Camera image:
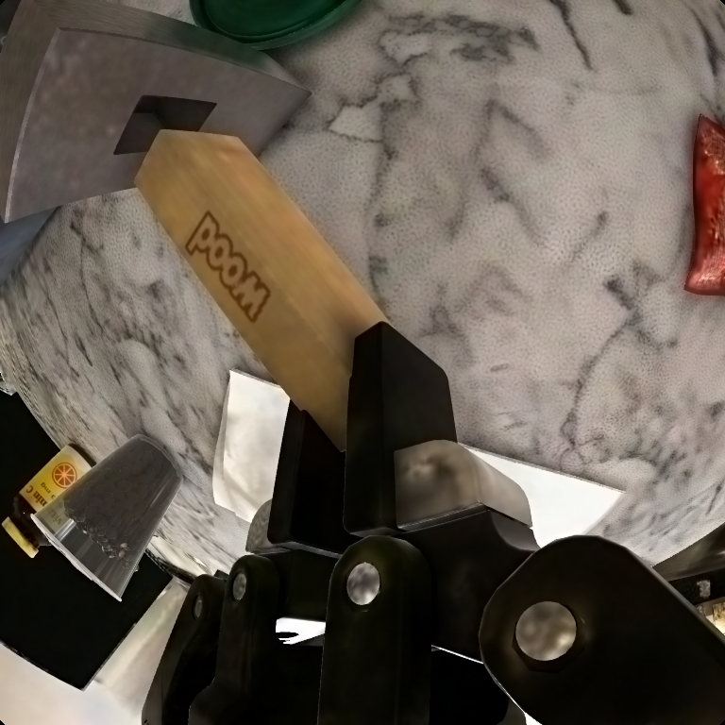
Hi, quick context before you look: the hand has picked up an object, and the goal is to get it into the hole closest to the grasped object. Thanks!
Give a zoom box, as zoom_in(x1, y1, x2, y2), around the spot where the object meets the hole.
zoom_in(90, 70, 470, 450)
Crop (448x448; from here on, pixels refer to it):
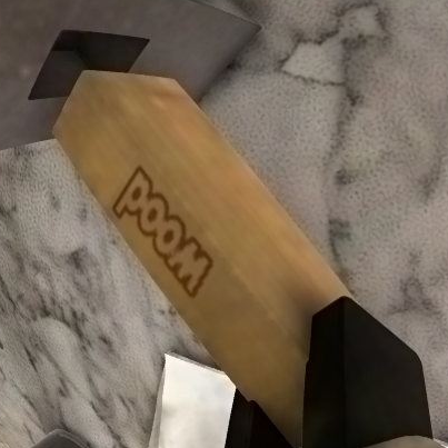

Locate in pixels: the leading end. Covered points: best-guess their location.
[114, 101]

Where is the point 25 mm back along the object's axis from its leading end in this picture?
[179, 184]

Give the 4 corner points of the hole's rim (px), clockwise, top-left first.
[61, 29], [150, 39], [114, 93], [26, 100]

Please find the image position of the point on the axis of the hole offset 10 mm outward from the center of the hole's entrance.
[114, 90]

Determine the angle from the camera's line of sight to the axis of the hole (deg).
52

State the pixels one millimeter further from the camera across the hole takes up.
2.5

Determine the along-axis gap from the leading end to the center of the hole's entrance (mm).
13.8

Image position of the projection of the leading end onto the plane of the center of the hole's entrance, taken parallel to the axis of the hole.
[81, 65]

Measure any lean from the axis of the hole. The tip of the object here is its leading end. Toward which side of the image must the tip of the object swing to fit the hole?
Left

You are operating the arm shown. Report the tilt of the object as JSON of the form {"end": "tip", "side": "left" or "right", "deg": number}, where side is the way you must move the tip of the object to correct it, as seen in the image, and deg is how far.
{"end": "tip", "side": "left", "deg": 4}

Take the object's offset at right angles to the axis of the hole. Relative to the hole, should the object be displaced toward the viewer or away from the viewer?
Away from the viewer

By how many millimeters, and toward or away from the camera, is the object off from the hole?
2.5 mm toward the camera.

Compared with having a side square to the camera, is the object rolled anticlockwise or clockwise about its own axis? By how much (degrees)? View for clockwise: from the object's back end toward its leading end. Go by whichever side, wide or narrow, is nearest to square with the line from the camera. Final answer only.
34° anticlockwise

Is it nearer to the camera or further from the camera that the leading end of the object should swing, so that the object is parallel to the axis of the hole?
Nearer

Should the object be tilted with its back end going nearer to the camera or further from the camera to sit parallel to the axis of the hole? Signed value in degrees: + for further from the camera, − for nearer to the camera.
5

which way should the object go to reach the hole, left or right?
right

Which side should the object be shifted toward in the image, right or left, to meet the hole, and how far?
Right, 1.5 mm
